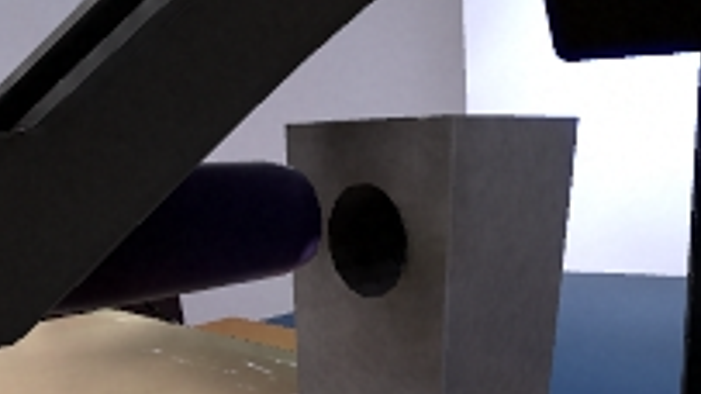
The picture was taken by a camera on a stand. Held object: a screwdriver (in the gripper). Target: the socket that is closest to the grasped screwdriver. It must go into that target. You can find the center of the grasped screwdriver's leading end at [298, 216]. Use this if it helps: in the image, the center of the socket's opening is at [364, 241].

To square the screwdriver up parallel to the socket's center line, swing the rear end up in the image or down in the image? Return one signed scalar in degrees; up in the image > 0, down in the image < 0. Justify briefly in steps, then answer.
Leading end at [298, 216]
20 mm back along its center line: [137, 239]
If it were straight, that would be at [137, 236]
The difference has a component of 2.4 px down in the image
At about 10.49 px/mm, that's 2.4 / 10.49 = 0.2 mm
Its rear end leans asin(0.2 / 20) = 1° that way, so its leading end points up in the image
Answer: 1
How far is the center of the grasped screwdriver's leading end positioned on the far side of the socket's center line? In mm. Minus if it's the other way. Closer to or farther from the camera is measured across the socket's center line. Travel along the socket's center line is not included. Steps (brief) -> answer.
Leading end at [298, 216], socket at [364, 241]
Gap along the axis ≈ 11.4 mm
Pushed straight in, it lands at [367, 207]
Its miss has a component of 7.7 px towards the camera
Scale that way ≈ 5.14 px/mm
Offset = 7.7 / 5.14 = 1.5 mm
Answer: -1.5
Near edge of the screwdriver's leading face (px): [330, 210]
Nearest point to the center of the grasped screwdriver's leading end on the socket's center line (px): [297, 253]
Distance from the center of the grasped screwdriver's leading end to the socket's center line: 4.6 mm
